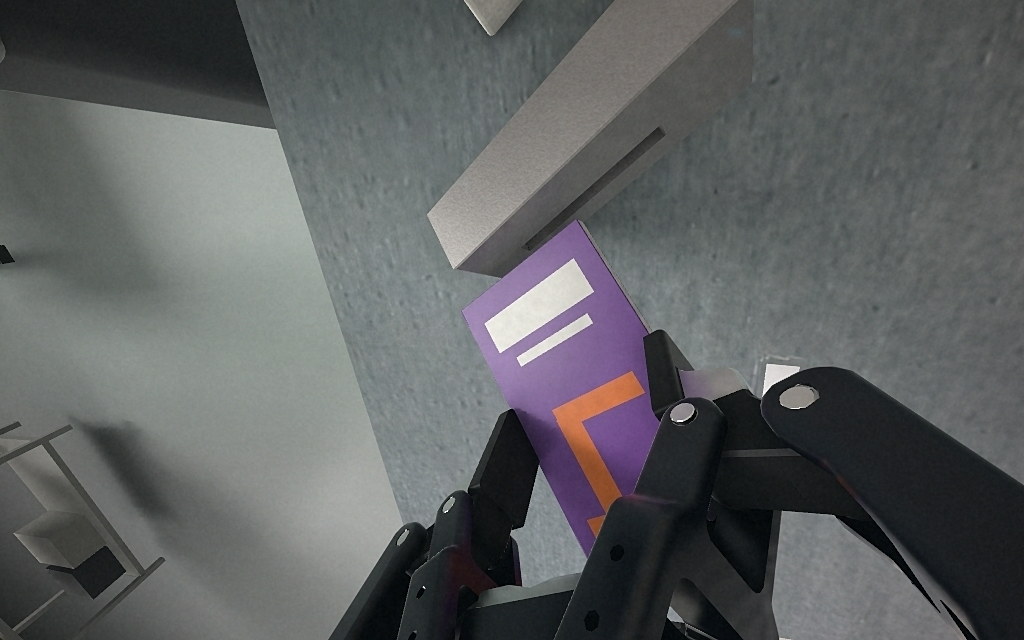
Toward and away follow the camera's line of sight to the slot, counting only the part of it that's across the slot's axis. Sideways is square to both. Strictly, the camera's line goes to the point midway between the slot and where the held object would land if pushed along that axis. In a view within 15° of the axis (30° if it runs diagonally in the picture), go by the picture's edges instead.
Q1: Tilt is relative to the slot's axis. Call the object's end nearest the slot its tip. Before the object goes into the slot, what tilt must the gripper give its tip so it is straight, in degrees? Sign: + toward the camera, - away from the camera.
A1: -6°
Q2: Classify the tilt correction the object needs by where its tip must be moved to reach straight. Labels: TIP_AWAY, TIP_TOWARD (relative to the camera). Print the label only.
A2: TIP_AWAY
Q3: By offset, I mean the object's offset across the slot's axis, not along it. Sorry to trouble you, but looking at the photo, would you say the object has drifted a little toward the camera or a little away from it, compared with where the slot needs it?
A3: away
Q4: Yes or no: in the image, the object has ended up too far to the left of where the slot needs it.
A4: Yes
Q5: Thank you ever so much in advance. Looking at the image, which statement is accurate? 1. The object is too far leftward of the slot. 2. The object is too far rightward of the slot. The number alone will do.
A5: 1
